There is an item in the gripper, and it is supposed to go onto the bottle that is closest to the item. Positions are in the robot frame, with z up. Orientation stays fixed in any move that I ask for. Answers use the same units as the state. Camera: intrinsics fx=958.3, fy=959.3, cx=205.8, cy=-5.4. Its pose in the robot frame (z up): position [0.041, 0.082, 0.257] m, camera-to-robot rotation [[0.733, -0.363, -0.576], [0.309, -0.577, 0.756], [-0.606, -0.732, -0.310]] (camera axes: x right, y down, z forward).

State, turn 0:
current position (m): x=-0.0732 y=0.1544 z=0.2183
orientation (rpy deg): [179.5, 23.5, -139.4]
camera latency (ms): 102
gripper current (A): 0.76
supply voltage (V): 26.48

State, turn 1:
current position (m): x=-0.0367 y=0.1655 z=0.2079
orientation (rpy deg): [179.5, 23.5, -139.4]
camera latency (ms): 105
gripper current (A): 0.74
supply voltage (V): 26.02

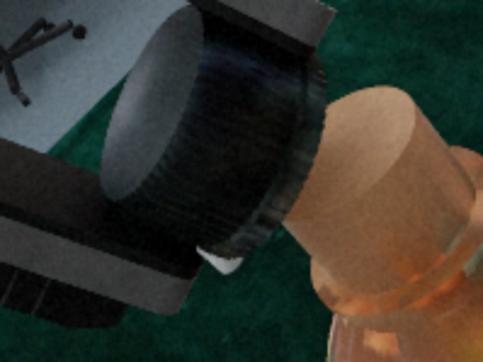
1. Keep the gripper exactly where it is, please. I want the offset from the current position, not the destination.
x=0.0000 y=0.0000 z=0.0000

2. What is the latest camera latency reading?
105 ms
